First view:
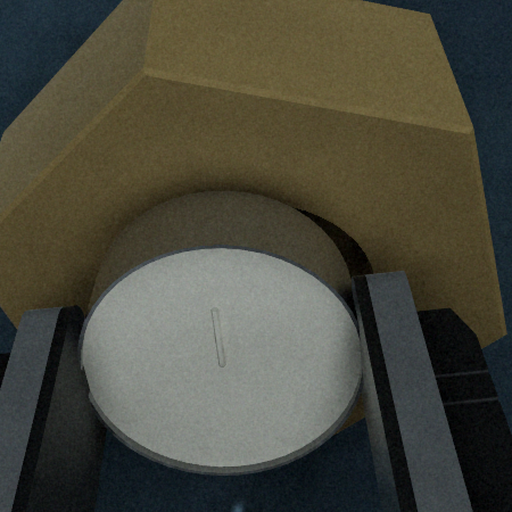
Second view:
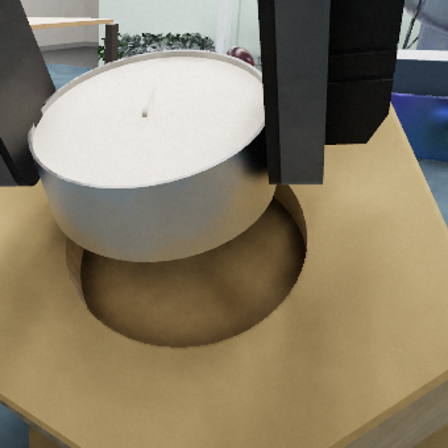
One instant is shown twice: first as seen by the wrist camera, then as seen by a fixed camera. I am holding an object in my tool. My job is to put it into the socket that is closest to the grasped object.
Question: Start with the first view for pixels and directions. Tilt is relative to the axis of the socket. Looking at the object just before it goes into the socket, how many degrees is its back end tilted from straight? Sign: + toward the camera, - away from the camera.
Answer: +13°
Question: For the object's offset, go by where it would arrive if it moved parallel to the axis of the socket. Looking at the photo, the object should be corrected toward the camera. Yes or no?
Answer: No
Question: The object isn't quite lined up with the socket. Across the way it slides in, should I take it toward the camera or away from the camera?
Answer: away
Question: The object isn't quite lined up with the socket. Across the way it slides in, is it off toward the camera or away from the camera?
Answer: toward
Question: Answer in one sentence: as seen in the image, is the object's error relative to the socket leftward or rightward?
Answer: Its error is leftward.
